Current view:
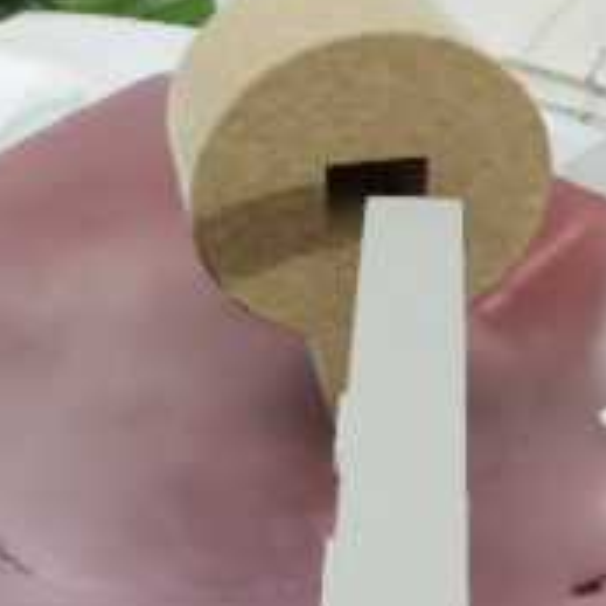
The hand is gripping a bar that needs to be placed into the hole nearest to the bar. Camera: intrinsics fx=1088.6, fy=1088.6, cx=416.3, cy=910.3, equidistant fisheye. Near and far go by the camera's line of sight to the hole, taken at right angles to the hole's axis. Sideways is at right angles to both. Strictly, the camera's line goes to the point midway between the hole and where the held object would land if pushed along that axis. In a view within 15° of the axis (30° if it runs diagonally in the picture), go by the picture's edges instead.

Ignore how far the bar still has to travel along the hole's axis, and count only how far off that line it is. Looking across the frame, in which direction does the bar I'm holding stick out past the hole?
To the right.
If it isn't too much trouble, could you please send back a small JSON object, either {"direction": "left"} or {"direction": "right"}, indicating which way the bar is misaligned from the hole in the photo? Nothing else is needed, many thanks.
{"direction": "right"}
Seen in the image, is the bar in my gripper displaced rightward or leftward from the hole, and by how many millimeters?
Rightward, 2.9 mm
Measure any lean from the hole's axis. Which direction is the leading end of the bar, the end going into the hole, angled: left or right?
right
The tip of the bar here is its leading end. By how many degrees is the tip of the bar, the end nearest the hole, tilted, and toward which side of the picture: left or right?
16° to the right
